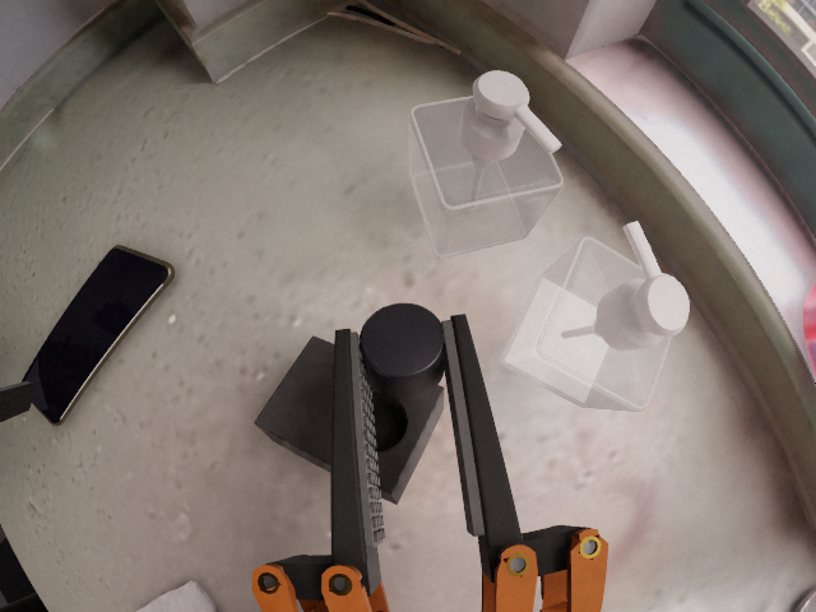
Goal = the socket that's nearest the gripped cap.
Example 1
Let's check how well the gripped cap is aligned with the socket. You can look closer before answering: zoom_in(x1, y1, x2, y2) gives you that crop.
zoom_in(290, 300, 490, 500)
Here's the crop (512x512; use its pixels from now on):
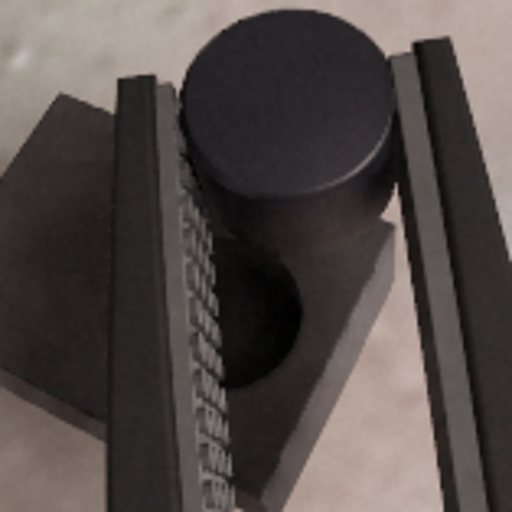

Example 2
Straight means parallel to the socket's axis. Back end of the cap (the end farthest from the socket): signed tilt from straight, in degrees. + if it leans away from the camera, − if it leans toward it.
-4.1°
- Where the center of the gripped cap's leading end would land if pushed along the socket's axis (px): (314, 274)

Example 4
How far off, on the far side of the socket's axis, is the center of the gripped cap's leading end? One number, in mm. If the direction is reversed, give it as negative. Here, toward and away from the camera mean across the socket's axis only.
2.4

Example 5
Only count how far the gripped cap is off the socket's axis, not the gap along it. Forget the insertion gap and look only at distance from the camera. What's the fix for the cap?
Move it toward the camera.

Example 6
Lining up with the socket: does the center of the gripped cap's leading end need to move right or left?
Left

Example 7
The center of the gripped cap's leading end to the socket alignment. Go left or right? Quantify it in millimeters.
Left, 16.5 mm
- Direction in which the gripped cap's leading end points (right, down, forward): [0.06, 0.56, 0.83]
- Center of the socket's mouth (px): (218, 312)
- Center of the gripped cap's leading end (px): (299, 165)
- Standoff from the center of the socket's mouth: 35.7 mm
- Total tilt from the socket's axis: 4.2°
